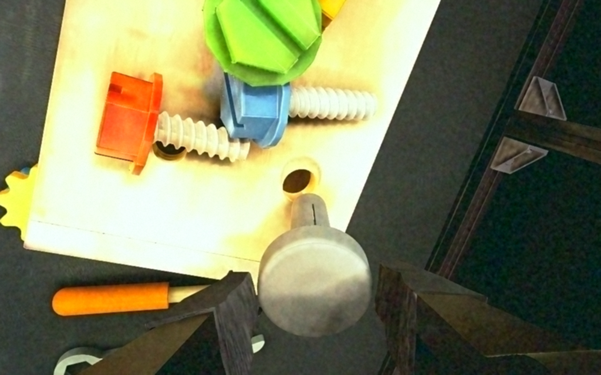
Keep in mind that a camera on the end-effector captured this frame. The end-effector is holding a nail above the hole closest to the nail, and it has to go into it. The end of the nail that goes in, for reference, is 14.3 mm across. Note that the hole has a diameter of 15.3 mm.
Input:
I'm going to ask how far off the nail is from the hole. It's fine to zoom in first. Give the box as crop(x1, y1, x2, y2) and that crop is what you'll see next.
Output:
crop(250, 130, 410, 290)
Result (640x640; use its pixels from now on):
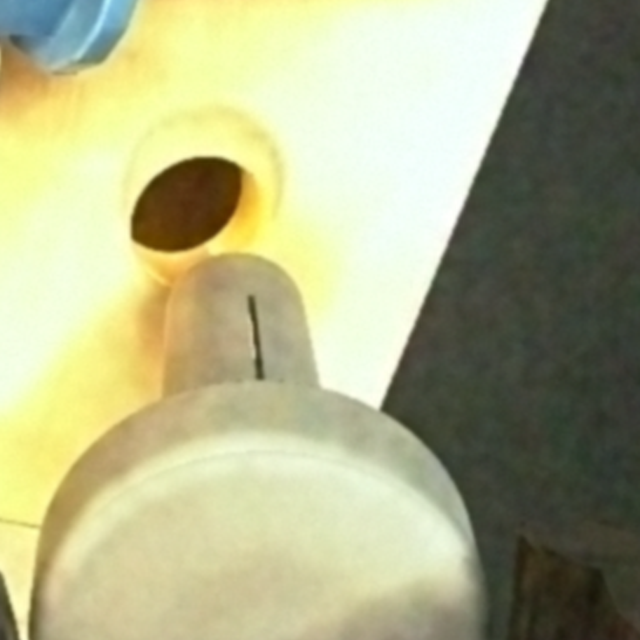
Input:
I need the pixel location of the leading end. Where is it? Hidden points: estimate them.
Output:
[235, 314]
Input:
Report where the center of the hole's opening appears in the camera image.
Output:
[200, 225]
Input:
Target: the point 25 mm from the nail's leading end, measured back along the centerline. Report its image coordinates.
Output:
[244, 438]
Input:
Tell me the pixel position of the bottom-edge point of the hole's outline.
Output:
[200, 291]
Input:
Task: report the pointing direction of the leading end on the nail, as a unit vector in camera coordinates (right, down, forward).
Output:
[-0.01, -0.38, 0.93]
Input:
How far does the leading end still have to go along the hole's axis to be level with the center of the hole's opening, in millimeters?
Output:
12.5 mm
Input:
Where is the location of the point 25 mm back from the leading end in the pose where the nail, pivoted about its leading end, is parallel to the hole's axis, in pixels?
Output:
[310, 429]
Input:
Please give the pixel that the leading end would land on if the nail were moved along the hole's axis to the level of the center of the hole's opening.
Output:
[205, 268]
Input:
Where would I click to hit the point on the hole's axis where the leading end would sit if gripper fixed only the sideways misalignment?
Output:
[230, 268]
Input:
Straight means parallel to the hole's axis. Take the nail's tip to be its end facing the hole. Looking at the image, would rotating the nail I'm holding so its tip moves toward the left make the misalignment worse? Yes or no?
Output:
No
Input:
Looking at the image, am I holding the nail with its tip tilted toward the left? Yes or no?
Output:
No
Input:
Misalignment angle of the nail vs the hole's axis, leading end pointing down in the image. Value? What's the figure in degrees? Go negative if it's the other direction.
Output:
-1
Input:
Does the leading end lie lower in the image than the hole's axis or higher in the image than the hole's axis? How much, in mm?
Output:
5.1 mm lower
